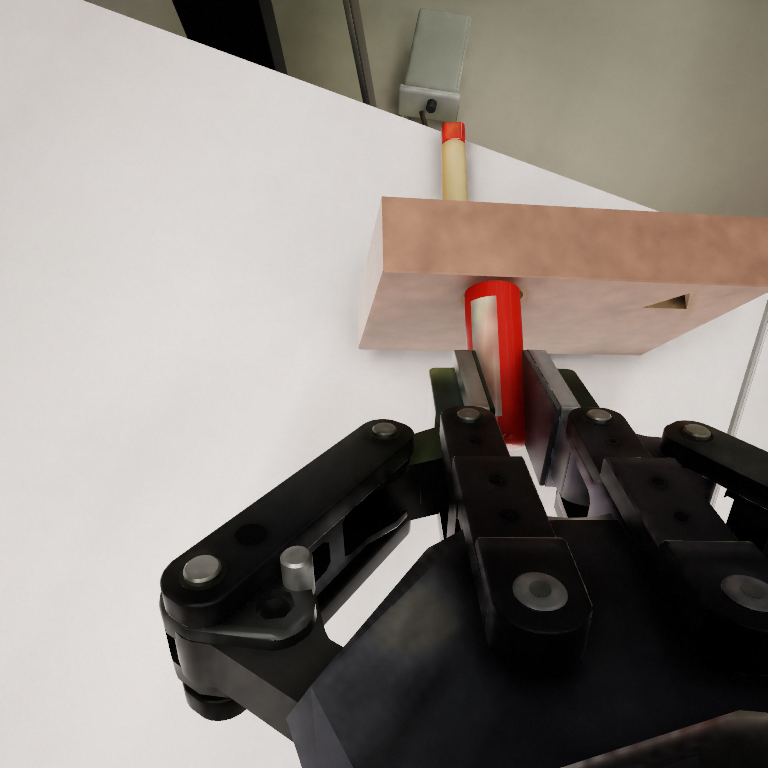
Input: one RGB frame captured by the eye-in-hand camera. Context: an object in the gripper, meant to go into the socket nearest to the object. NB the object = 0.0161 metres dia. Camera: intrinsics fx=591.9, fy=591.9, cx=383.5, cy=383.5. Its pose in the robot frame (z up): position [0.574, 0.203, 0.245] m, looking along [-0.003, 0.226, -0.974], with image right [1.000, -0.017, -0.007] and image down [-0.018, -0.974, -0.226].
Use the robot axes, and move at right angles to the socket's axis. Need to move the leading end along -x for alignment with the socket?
No
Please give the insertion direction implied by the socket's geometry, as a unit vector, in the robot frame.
[0.00, 1.00, 0.00]
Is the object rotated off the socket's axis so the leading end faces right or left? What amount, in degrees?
Right, 1°
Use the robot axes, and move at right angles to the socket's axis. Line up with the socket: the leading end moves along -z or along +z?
-z
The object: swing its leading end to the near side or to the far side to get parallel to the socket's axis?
Near side
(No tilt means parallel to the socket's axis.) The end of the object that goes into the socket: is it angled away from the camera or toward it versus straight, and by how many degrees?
Away from the camera, 4°
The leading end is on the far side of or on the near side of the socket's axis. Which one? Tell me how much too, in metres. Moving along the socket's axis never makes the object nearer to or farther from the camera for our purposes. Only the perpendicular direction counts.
Near side, 0.0087 m
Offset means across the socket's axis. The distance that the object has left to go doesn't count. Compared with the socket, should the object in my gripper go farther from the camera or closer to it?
It should go farther from the camera.
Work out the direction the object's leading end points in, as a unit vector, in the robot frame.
[0.02, 1.00, -0.07]
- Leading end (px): (491, 292)
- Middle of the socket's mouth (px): (493, 297)
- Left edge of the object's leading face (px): (464, 294)
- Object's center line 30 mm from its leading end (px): (496, 389)
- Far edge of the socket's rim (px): (493, 307)
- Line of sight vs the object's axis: 65°
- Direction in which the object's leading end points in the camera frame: [0.01, -0.96, 0.29]
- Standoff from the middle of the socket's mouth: 0.0017 m
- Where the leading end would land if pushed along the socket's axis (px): (491, 286)
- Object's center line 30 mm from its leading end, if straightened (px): (497, 391)
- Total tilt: 4°
